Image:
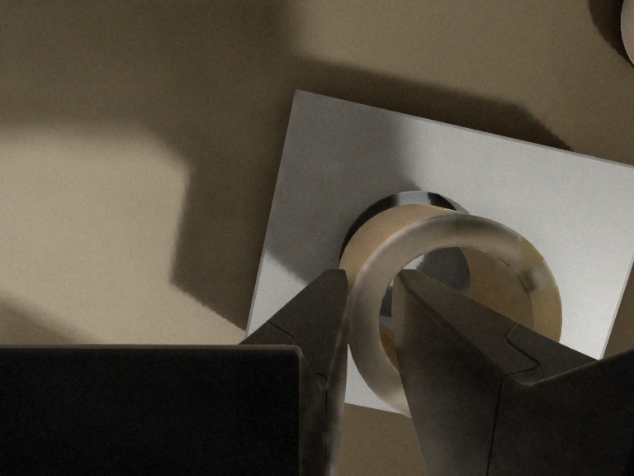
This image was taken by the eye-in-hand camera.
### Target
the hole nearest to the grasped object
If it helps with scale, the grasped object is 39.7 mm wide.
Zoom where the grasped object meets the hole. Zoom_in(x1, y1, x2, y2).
zoom_in(310, 110, 630, 430)
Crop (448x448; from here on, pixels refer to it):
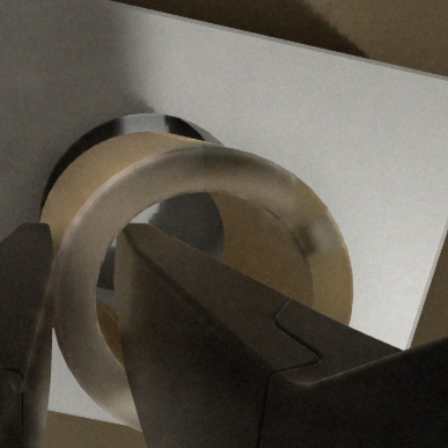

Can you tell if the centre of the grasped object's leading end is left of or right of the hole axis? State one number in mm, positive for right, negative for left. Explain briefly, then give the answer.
Leading end at [147, 240], hole at [145, 218]
Gap along the axis ≈ 11.5 mm
Pushed straight in, it lands at [136, 226]
Its miss has a component of 8.7 px left
Scale that way ≈ 5.08 px/mm
Offset = 8.7 / 5.08 = 1.7 mm
=> -1.7

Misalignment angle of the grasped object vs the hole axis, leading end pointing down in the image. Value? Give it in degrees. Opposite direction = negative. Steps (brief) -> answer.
Leading end at [147, 240]
10 mm back along its center line: [158, 252]
If it were straight, that would be at [158, 255]
The difference has a component of 3.7 px up in the image
At about 5.73 px/mm, that's 3.7 / 5.73 = 0.6 mm
Its tail end leans asin(0.6 / 10) = 3° that way, so its leading end points down in the image
=> 3

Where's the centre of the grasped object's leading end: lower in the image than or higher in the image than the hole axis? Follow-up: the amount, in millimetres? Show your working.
Leading end at [147, 240], hole at [145, 218]
Gap along the axis ≈ 11.5 mm
Pushed straight in, it lands at [136, 226]
Its miss has a component of 7.4 px down in the image
Scale that way ≈ 4.97 px/mm
Offset = 7.4 / 4.97 = 1.5 mm
=> 1.5 mm lower

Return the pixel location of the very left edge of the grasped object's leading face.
[37, 241]

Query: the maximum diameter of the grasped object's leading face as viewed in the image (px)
220

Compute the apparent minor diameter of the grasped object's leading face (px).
213

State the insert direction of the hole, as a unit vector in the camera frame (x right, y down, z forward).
[-0.02, -0.17, 0.98]

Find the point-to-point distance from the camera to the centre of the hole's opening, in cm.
15.6 cm

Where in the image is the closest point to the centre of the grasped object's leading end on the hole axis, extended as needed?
[157, 232]

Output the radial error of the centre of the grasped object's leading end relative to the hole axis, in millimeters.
2.3
